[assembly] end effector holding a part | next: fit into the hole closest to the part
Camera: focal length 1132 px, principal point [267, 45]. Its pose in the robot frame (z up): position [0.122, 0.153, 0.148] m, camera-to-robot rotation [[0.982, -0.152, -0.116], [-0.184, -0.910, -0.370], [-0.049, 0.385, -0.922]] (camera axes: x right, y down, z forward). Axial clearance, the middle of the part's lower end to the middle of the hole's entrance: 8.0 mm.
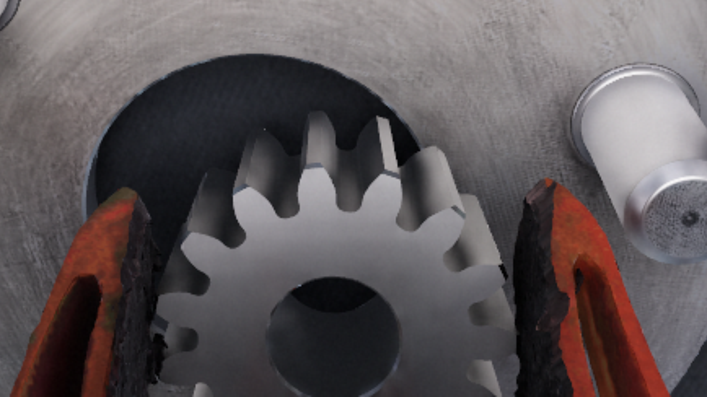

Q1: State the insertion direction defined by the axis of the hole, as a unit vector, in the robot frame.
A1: [0.00, 0.00, -1.00]
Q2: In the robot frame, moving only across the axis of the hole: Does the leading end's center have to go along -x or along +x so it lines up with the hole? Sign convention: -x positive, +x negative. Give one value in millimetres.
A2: +10.1
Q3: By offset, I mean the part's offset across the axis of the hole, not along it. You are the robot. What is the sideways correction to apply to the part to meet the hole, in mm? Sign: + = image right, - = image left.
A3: -10.6 mm
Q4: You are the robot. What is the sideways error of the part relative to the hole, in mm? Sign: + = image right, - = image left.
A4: +10.6 mm
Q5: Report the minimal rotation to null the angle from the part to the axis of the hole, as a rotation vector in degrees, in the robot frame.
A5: [12, -2, 0]
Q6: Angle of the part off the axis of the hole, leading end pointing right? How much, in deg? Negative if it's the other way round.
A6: +0.8
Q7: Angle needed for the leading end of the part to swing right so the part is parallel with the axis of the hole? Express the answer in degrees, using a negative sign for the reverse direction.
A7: -0.8
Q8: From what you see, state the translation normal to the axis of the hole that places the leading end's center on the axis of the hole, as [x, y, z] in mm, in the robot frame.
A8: [-10.1, 3.4, 0.0]
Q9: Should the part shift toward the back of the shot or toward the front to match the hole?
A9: Toward the front
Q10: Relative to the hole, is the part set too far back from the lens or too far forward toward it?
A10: Too far back from the lens, 1.1 mm.
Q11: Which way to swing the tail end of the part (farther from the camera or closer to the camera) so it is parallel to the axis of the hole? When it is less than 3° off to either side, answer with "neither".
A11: farther
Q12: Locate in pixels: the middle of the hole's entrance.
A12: [259, 217]
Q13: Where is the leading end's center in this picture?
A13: [333, 259]
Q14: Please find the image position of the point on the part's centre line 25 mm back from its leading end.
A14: [333, 339]
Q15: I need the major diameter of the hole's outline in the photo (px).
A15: 351 px
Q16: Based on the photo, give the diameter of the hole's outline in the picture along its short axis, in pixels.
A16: 303 px
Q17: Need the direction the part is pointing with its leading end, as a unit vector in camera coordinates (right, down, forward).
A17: [0.06, -0.18, 0.98]
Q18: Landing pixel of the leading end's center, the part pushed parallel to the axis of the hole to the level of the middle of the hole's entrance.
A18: [333, 228]
